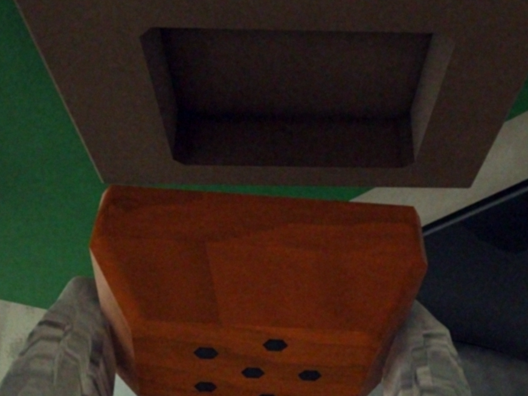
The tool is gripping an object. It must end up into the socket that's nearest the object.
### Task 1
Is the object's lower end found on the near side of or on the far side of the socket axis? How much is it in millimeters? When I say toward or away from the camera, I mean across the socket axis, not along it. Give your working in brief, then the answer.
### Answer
Leading end at [257, 264], socket at [296, 108]
Gap along the axis ≈ 23.9 mm
Pushed straight in, it lands at [261, 137]
Its miss has a component of 29.9 px to the far side
Scale that way ≈ 3.4 px/mm
Offset = 29.9 / 3.4 = 8.8 mm
Answer: Far side, 8.8 mm

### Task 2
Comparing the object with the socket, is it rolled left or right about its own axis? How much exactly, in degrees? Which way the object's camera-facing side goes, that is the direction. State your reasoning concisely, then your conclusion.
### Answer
Across its leading end, its midline runs from [119, 256] to [391, 273]
Matched to the socket, that would run from [120, 263] to [393, 266]
So it's rolled about 5° right
Answer: Right, 5 degrees

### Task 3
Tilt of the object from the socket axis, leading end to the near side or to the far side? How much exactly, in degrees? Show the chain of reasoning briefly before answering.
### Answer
If it were straight, the object would be seen about 67° from end-on
It's seen about 52° from end-on
Its back end leans 67 - 52 = 15° to the near side, so its leading end points to the far side
Answer: Far side, 15 degrees

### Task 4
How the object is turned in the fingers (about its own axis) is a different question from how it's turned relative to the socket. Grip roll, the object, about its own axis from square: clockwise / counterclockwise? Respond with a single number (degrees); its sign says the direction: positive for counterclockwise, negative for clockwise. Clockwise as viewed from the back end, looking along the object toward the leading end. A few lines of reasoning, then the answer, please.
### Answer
Across its leading end, its midline runs from [119, 256] to [391, 273]
Square in the fingers, that would run from [119, 258] to [391, 271]
So it's rolled about 1° clockwise
Answer: -1

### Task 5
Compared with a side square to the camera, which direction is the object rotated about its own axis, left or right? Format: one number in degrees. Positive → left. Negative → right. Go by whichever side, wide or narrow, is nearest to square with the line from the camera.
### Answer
-2

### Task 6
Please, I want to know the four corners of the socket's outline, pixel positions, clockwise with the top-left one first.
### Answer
[136, 26], [458, 33], [412, 168], [174, 165]

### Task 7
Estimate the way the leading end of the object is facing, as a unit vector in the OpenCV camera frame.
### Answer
[-0.01, -0.74, 0.67]

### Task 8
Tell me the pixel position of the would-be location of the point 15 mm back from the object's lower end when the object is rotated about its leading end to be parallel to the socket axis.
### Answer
[254, 358]
